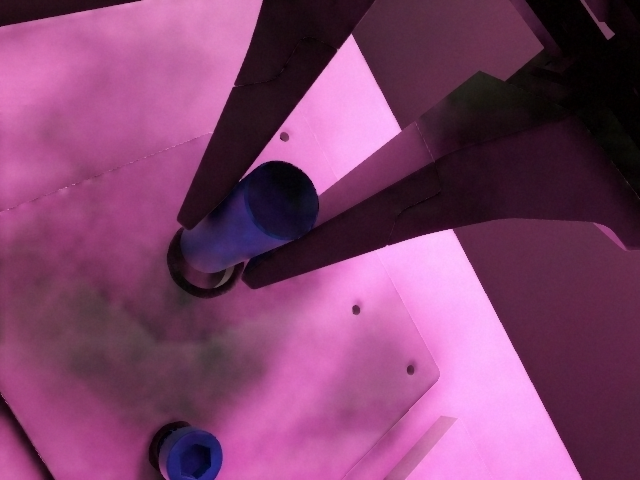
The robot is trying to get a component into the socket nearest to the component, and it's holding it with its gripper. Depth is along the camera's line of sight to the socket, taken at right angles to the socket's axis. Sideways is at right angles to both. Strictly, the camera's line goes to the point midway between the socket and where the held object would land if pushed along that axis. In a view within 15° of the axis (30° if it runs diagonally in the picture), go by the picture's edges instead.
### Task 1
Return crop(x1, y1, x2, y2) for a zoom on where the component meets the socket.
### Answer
crop(160, 140, 330, 310)
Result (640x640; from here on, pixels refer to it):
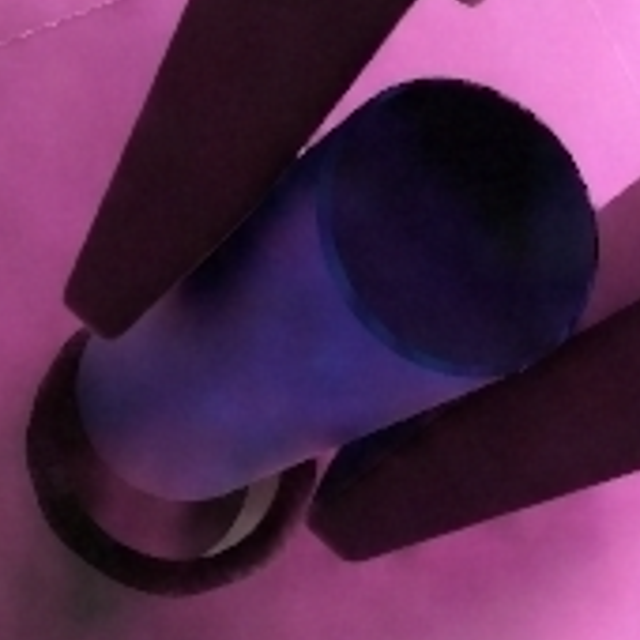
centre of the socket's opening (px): [178, 445]
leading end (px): [183, 394]
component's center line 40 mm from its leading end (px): [394, 267]
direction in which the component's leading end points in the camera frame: [-0.49, 0.19, 0.85]
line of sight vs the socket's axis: 20°
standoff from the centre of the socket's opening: 2 mm
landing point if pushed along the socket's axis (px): [175, 399]
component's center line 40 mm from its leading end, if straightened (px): [410, 258]
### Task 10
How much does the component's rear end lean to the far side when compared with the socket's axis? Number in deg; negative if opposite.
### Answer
-2
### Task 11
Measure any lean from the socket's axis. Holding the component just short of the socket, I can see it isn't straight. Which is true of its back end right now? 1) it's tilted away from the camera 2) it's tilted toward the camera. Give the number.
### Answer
2
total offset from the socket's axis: 4 mm
